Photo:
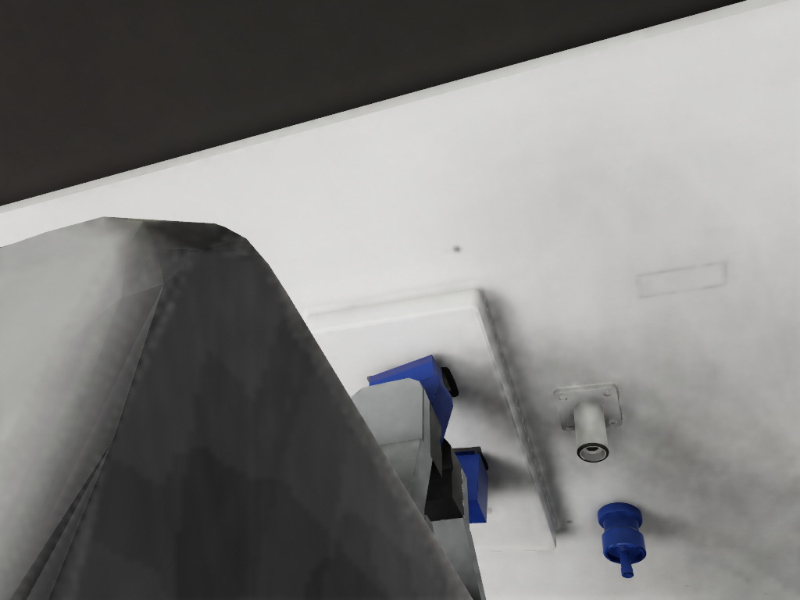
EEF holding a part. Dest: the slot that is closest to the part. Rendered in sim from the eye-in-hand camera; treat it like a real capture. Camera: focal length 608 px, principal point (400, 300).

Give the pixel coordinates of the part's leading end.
(405, 373)
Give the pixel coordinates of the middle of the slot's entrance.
(413, 386)
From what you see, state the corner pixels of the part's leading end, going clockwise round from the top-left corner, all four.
(368, 377), (431, 354), (441, 369), (379, 391)
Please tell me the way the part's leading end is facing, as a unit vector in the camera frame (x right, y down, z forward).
[-0.04, -0.65, 0.76]
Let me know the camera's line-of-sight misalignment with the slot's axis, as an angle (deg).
48.7 degrees
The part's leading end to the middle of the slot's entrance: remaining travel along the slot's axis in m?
0.003 m
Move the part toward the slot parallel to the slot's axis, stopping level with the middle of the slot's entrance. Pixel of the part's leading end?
(406, 365)
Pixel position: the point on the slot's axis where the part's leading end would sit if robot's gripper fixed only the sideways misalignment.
(412, 394)
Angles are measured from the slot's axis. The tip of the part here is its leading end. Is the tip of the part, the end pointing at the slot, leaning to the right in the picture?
No
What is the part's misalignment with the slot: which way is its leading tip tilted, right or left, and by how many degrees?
Left, 10.7 degrees
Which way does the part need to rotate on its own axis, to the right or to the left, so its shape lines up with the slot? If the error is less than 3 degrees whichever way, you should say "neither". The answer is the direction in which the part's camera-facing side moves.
right
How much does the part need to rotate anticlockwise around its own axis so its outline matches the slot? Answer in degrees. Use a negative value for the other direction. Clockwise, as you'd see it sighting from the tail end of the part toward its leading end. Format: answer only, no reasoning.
-7.0
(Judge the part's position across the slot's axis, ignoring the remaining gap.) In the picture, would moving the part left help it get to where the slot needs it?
No
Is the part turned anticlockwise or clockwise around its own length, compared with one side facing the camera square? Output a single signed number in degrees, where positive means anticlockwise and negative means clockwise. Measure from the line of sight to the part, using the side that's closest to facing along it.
+22.9
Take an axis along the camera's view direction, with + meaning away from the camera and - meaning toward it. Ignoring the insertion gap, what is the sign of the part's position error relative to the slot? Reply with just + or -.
-
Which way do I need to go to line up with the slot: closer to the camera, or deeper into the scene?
Deeper into the scene.
